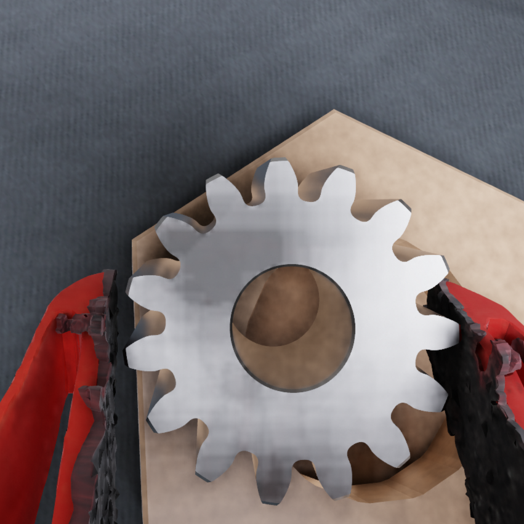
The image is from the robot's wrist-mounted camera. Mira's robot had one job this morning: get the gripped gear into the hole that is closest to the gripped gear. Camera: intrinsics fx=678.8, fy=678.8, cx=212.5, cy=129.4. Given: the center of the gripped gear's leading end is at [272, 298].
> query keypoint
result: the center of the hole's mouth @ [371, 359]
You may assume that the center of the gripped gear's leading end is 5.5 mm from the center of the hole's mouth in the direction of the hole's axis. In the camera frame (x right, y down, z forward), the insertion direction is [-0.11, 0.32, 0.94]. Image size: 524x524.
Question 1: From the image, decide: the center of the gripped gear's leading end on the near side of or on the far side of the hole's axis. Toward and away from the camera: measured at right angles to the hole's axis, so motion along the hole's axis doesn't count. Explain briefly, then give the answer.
Leading end at [272, 298], hole at [371, 359]
Gap along the axis ≈ 5.5 mm
Pushed straight in, it lands at [266, 301]
Its miss has a component of 90.9 px to the near side
Scale that way ≈ 5.76 px/mm
Offset = 90.9 / 5.76 = 15.8 mm
Final answer: near side
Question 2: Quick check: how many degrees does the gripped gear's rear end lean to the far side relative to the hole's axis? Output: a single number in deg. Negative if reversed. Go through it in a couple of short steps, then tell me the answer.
Leading end at [272, 298]
20 mm back along its center line: [287, 319]
If it were straight, that would be at [301, 285]
The difference has a component of 20.2 px to the near side
At about 7.32 px/mm, that's 20.2 / 7.32 = 2.8 mm
Its rear end leans asin(2.8 / 20) = 8° that way, so its leading end points to the far side
Final answer: -8
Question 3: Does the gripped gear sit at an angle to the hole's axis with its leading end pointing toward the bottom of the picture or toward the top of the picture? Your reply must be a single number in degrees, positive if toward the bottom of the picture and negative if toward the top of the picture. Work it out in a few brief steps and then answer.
Leading end at [272, 298]
20 mm back along its center line: [287, 319]
If it were straight, that would be at [301, 285]
The difference has a component of 31.7 px toward the bottom of the picture
At about 7.78 px/mm, that's 31.7 / 7.78 = 4.1 mm
Its rear end leans asin(4.1 / 20) = 12° that way, so its leading end points toward the top of the picture
Final answer: -12
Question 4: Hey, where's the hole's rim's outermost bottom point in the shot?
[403, 500]
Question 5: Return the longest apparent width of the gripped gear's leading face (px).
267 px
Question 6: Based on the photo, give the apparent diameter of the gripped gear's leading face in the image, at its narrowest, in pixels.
259 px
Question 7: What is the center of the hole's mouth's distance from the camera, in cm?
12.3 cm
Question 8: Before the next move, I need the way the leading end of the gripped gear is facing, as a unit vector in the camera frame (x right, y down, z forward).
[-0.01, 0.11, 0.99]
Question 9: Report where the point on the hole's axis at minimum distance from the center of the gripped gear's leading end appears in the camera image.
[382, 358]
